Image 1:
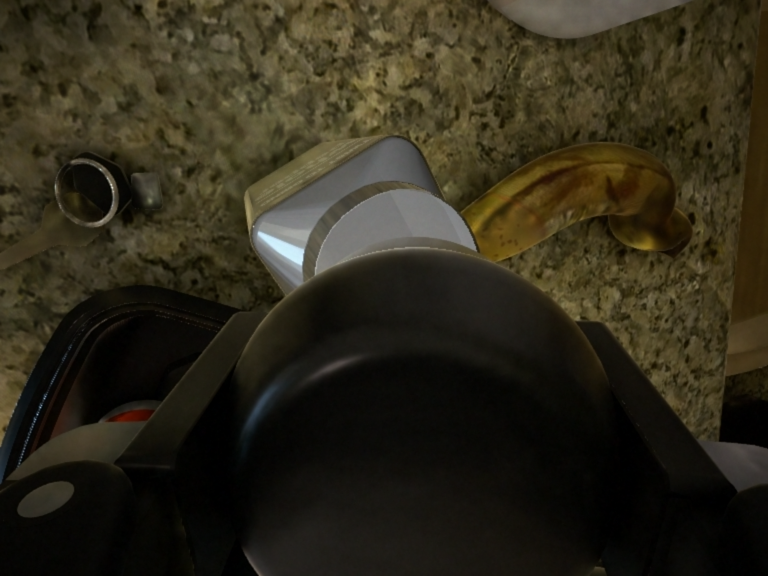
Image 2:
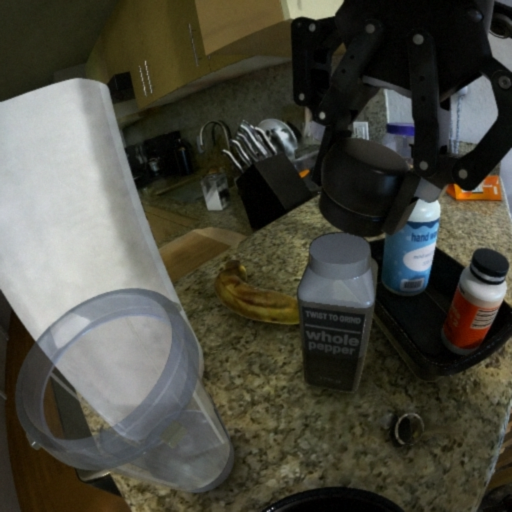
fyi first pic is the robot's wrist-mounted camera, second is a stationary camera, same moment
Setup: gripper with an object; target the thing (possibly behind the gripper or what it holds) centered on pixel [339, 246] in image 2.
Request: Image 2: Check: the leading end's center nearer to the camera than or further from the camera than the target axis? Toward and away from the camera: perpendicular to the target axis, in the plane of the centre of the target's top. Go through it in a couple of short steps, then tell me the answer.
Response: Image 2: leading end at [354, 212], target at [339, 246]
Image 1: leading end at [414, 355], target at [402, 278]
Let g be the gap along the axis, d the offset away from image 2's camera, and s the offset to the right in image 2
s ≈ 9.7 mm
In image 2 it looks 21.5 mm out along the axis: 0.86 g + 0.51 d - 0.02 s = 21.5
In image 1 it looks 10.9 mm out along the axis: 0.41 g + 0.89 d - 0.23 s = 10.9
Solving: g = 22.7 mm, d = 4.3 mm
Answer: Further

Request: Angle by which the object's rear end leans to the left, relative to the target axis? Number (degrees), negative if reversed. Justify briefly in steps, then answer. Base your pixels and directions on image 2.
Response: Leading end at [354, 212]
30 mm back along its center line: [367, 171]
If it were straight, that would be at [352, 165]
The difference has a component of 14.2 px to the right
At about 1.69 px/mm, that's 14.2 / 1.69 = 8.4 mm
Its rear end leans asin(8.4 / 30) = 16° that way, so its leading end points to the left
Answer: -16

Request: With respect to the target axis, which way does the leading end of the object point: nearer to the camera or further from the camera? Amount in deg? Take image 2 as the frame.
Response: 12° further

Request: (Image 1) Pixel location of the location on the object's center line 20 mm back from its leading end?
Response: [414, 408]

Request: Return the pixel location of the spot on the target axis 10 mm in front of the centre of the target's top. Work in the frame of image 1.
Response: [417, 289]

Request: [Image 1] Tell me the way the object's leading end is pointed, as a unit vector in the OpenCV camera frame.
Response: [0.06, -0.28, 0.96]

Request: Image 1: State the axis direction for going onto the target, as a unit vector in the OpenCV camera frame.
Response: [-0.29, -0.26, 0.92]

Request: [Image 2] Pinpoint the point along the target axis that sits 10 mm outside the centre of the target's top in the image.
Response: [339, 233]

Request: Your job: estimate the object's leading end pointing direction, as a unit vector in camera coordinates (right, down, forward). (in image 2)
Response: [-0.04, 0.67, 0.74]

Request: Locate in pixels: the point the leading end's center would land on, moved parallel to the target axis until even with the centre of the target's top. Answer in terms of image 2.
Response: [354, 243]

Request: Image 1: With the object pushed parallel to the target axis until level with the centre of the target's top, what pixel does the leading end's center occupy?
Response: [381, 318]

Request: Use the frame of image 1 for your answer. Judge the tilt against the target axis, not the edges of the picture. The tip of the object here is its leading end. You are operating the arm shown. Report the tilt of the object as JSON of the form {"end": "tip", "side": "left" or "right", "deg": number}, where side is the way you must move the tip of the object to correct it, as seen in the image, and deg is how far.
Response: {"end": "tip", "side": "left", "deg": 20}

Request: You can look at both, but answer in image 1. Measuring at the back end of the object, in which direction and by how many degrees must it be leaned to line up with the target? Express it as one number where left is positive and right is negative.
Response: -20°
